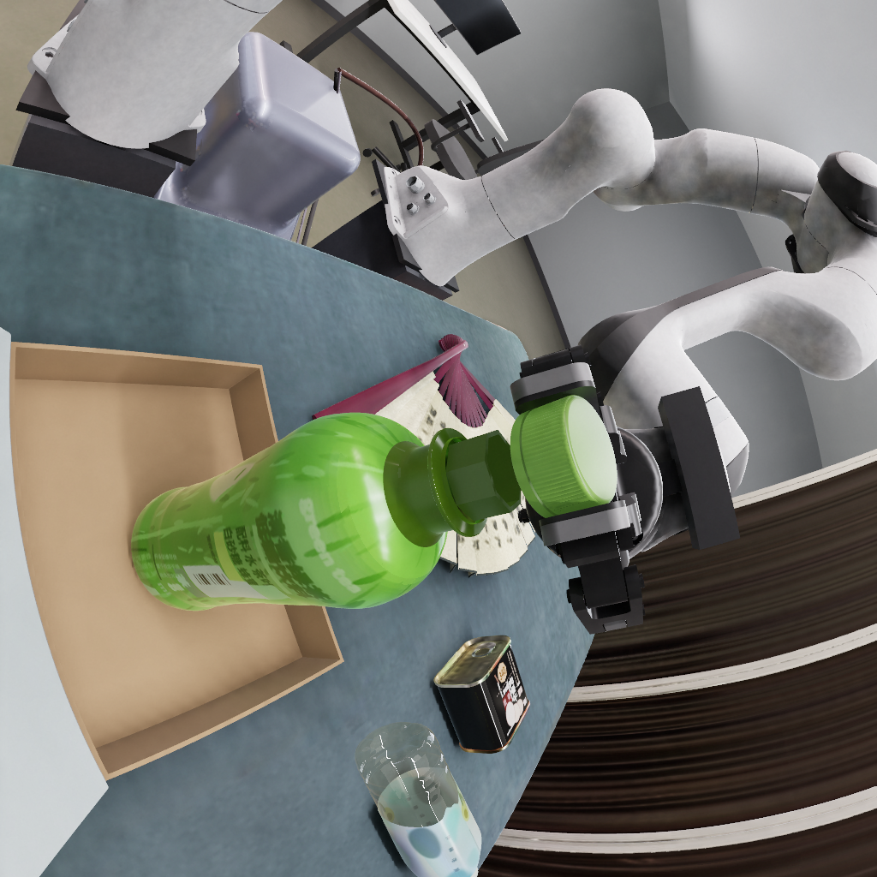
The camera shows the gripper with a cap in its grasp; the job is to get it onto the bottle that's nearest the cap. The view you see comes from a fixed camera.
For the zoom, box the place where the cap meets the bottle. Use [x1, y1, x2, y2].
[420, 400, 590, 570]
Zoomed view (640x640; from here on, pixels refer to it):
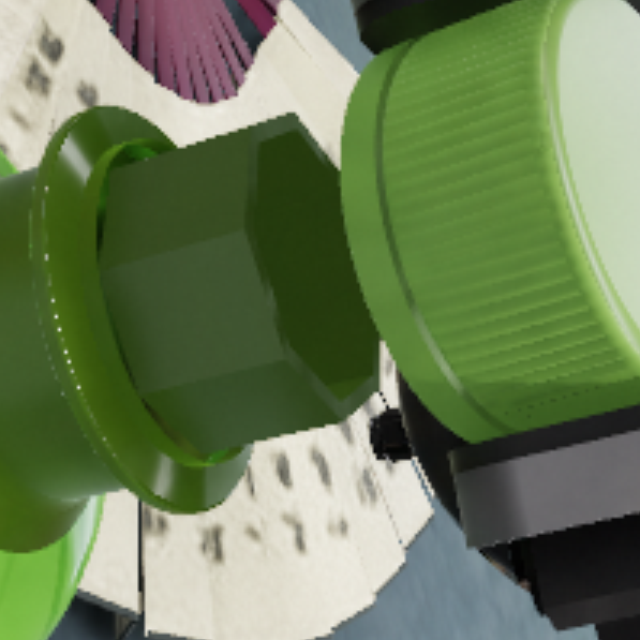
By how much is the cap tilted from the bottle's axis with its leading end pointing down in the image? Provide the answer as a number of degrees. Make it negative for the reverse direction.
2
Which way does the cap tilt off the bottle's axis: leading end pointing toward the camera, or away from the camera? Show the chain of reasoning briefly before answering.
If it were straight, the cap would be seen about 73° from end-on
It's seen about 61° from end-on
Its tail end leans 73 - 61 = 12° toward the camera, so its leading end points away from the camera
So: away
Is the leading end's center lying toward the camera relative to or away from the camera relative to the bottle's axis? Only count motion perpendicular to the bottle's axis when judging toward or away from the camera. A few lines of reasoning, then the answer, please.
Leading end at (463, 244), bottle at (319, 261)
Gap along the axis ≈ 12.2 mm
Pushed straight on, it lands at (312, 286)
Its miss has a component of 13.0 px toward the camera
Scale that way ≈ 4.88 px/mm
Offset = 13.0 / 4.88 = 2.7 mm
So: toward
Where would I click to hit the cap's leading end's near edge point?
(356, 278)
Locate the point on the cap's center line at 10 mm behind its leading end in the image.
(582, 205)
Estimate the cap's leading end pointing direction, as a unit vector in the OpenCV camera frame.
[-0.70, 0.30, 0.64]
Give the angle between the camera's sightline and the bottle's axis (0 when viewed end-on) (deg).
69°
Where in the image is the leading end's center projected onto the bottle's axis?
(466, 220)
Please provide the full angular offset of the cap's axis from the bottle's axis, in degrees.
12°
